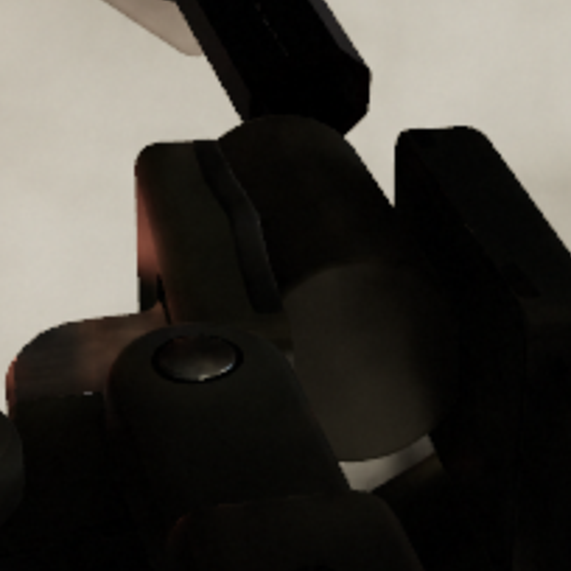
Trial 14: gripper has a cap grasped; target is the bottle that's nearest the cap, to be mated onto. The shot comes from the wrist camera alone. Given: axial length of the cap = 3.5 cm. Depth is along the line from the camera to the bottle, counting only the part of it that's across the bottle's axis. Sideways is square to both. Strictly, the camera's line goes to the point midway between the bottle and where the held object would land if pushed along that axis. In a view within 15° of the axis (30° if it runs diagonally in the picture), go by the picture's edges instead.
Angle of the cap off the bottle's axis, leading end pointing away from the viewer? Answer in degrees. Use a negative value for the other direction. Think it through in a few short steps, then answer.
Leading end at (276, 203)
30 mm back along its center line: (345, 338)
If it were straight, that would be at (404, 435)
The difference has a component of 92.9 px toward the viewer
At about 8.53 px/mm, that's 92.9 / 8.53 = 10.9 mm
Its rear end leans asin(10.9 / 30) = 21° that way, so its leading end points away from the viewer
Answer: 21

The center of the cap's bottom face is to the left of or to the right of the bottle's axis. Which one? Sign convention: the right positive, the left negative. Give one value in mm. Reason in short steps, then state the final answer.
Leading end at (276, 203), bottle at (310, 103)
Gap along the axis ≈ 11.7 mm
Pushed straight on, it lands at (235, 127)
Its miss has a component of 77.0 px to the left
Scale that way ≈ 10.75 px/mm
Offset = 77.0 / 10.75 = 7.2 mm
Answer: -7.2
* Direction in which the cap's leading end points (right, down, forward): [-0.06, -0.35, 0.94]
